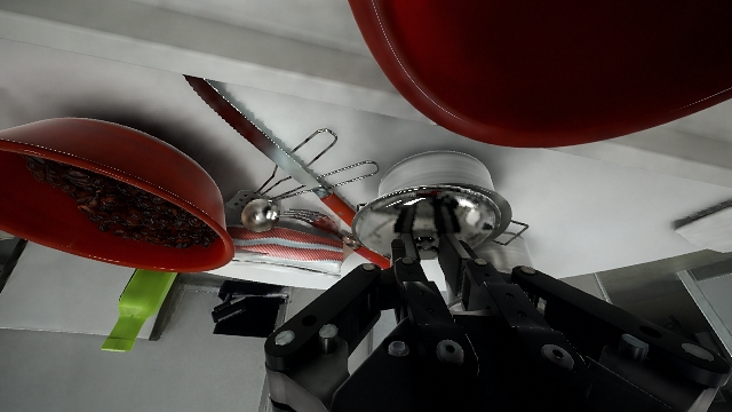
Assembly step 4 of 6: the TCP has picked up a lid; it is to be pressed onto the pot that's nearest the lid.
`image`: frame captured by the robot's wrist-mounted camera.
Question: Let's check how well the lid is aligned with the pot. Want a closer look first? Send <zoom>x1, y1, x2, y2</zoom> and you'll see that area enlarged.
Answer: <zoom>240, 0, 620, 380</zoom>
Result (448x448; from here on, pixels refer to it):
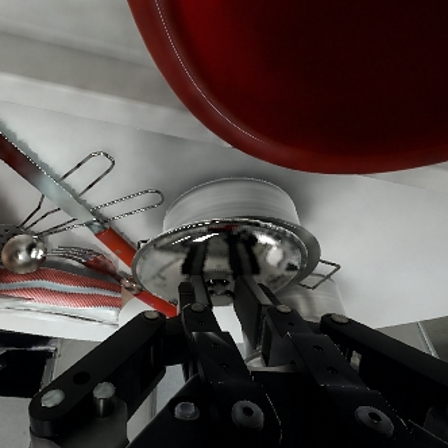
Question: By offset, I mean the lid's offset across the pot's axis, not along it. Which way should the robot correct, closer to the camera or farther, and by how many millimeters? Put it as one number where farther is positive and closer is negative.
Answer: +19.1 mm
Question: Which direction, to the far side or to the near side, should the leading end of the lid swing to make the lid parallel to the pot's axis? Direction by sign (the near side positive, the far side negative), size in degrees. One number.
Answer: -1
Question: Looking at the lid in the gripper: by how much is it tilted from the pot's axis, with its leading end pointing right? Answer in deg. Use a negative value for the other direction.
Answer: 0
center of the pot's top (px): x=232, y=269
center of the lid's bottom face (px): x=215, y=268
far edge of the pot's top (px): x=234, y=302
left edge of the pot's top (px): x=154, y=276
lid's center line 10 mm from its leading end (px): x=216, y=284
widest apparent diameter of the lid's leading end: 176 px
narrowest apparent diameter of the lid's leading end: 85 px
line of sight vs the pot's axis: 61°
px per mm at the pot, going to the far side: 0.8
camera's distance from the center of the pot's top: 20.1 cm
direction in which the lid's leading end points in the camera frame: [0.03, -0.83, 0.56]
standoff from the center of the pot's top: 9.2 mm
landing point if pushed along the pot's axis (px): x=213, y=255
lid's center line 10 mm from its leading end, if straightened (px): x=216, y=284
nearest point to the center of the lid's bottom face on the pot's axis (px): x=234, y=282
